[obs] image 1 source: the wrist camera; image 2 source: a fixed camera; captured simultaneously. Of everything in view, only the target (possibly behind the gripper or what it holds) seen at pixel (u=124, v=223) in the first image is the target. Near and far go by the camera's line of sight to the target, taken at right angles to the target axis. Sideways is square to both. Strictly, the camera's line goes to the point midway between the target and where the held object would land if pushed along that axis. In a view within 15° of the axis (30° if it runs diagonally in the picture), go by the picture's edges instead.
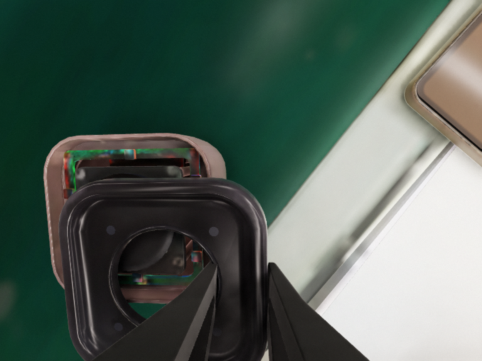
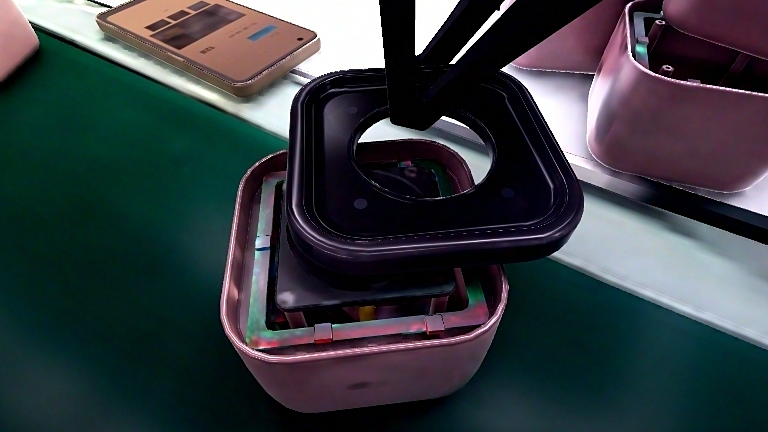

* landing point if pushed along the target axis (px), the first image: [171, 272]
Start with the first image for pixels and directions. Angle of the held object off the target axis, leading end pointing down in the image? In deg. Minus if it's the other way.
-1
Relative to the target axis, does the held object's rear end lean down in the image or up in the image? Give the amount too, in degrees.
down, 1°
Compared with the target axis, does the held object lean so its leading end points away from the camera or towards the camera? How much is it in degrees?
towards, 1°
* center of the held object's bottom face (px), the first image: [168, 276]
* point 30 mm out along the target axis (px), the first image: [75, 247]
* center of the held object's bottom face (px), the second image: [421, 157]
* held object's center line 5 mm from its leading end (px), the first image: [163, 281]
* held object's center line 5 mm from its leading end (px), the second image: [422, 146]
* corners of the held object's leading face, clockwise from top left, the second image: [294, 88], [509, 77], [601, 255], [285, 282]
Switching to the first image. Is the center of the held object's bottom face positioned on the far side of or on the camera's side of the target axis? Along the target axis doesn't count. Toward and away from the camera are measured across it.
camera's side
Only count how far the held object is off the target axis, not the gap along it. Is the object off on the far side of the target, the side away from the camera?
No
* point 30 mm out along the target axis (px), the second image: [353, 146]
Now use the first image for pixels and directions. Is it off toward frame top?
No
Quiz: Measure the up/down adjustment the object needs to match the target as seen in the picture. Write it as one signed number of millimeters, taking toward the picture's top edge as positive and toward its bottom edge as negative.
+31 mm
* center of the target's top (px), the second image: [360, 218]
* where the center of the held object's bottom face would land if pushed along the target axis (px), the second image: [421, 165]
